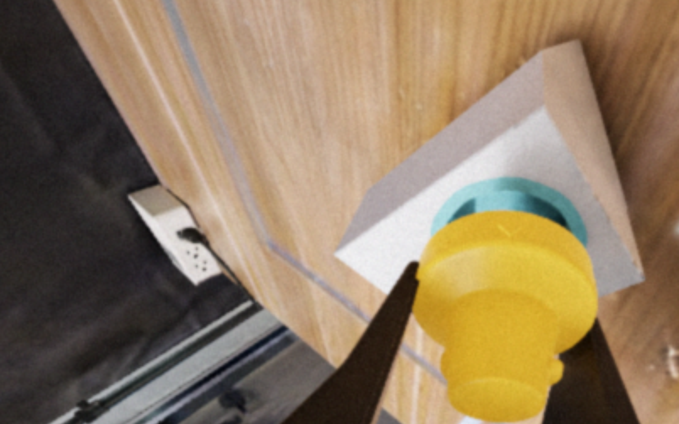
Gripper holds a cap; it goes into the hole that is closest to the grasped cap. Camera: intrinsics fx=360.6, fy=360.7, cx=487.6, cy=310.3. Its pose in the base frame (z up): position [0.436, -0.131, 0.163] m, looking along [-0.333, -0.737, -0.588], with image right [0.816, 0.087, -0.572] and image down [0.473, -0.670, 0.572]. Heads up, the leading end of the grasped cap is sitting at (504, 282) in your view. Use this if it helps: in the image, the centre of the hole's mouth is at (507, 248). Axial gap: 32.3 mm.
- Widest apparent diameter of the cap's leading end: 174 px
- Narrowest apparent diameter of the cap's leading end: 123 px
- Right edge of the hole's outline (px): (572, 252)
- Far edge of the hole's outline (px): (504, 291)
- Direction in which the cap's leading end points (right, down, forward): [0.08, -0.77, 0.64]
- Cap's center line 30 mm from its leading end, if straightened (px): (495, 401)
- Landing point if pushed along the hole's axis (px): (509, 203)
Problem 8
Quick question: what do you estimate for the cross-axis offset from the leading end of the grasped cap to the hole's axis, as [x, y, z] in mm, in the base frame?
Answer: [0.7, -16.9, -1.5]
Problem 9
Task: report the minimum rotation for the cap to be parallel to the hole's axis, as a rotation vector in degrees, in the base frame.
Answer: [0, 0, 0]
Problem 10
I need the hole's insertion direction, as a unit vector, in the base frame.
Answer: [-0.51, 0.05, -0.86]
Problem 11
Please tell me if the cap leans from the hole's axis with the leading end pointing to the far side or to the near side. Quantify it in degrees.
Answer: 0 deg
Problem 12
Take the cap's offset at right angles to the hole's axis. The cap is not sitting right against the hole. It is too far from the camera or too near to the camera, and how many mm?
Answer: Too near to the camera, by 17.0 mm.
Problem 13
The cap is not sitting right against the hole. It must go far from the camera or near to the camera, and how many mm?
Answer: Far from the camera, by 17.0 mm.
